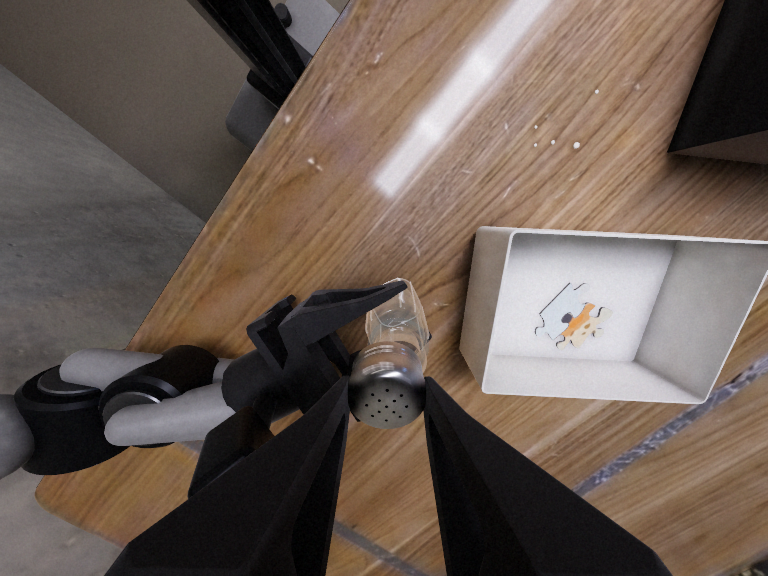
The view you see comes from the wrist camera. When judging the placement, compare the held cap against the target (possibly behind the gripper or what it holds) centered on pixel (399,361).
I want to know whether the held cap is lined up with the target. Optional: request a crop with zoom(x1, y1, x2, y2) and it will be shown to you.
zoom(330, 290, 470, 430)
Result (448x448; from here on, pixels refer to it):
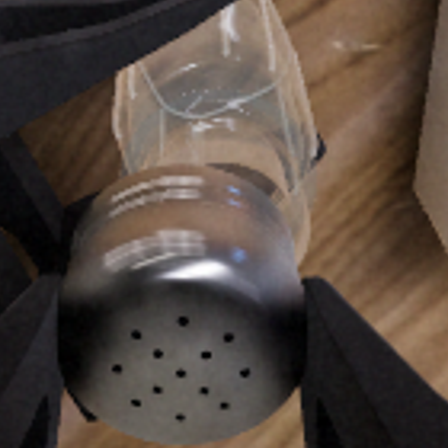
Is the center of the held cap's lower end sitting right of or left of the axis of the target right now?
Left
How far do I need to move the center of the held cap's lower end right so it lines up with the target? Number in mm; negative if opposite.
6
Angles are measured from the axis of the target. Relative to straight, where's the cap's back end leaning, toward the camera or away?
It's leaning away from the camera.
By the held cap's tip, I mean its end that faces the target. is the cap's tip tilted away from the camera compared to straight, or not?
no
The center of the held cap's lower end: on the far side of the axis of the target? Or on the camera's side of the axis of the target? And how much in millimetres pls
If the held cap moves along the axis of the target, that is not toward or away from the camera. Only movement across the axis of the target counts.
5 mm to the camera's side
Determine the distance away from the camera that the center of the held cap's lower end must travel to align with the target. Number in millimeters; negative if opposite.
5
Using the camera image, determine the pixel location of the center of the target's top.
(222, 228)
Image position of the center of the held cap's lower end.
(182, 257)
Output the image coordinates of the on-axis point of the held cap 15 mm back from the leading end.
(182, 335)
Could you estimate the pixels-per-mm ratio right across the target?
5.9
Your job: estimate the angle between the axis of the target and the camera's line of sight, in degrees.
33
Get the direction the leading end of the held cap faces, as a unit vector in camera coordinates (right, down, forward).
[0.02, -0.37, 0.93]
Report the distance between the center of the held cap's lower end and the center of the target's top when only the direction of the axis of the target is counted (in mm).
16
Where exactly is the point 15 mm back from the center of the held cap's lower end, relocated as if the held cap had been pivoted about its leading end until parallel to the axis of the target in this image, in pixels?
(181, 325)
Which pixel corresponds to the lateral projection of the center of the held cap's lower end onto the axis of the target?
(226, 286)
